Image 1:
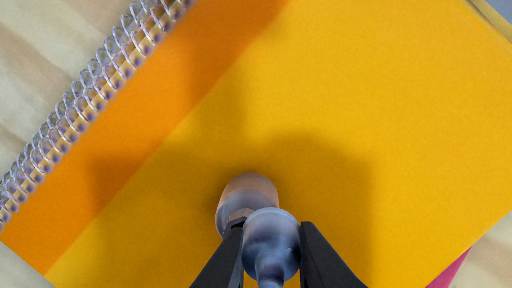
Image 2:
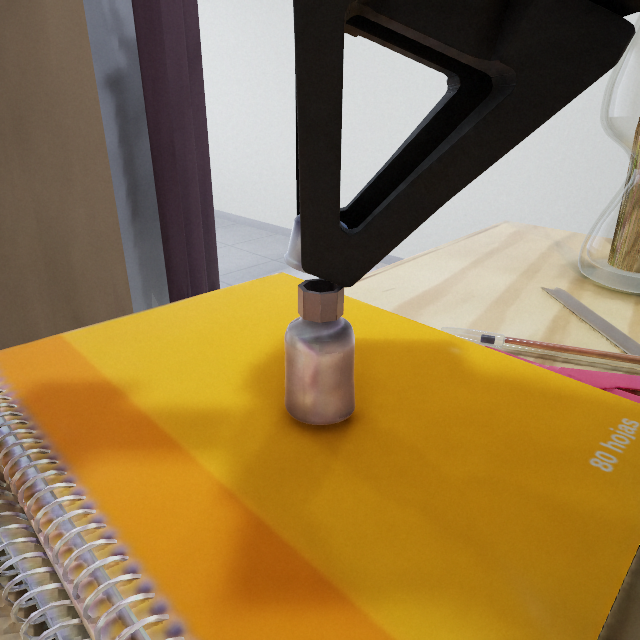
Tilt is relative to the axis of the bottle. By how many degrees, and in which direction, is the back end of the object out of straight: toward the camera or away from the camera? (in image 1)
11.7°, away from the camera
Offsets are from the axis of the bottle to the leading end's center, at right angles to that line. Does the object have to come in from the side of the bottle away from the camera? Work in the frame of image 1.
No
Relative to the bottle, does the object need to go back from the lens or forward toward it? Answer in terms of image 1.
Back from the lens, 3.6 mm.
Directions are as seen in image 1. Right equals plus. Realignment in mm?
-7.9 mm
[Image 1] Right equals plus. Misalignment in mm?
7.9 mm
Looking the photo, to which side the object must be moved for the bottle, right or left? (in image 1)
Left
